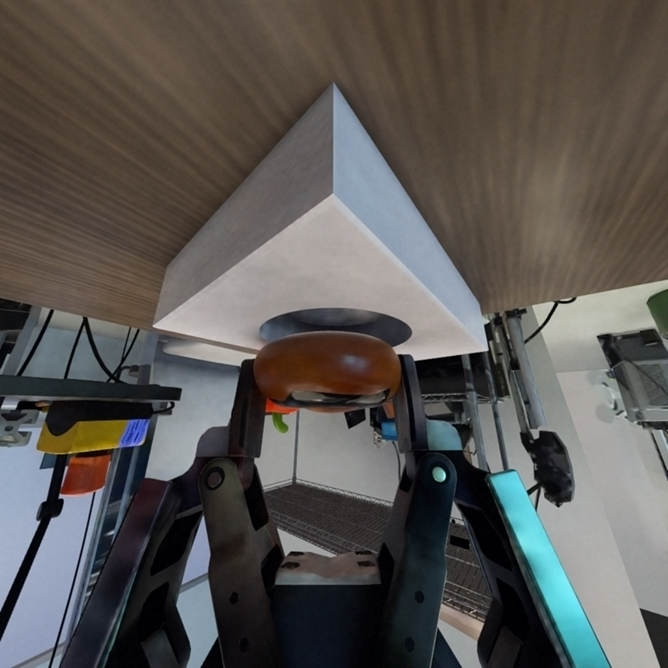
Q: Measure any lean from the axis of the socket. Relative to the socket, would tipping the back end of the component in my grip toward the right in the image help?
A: No
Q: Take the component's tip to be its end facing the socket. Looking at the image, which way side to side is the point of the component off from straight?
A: Left
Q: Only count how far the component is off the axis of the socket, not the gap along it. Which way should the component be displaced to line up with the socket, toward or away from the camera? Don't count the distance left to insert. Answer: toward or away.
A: toward
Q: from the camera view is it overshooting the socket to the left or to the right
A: to the left
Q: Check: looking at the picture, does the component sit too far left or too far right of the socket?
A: Too far left
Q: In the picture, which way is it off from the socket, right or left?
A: left
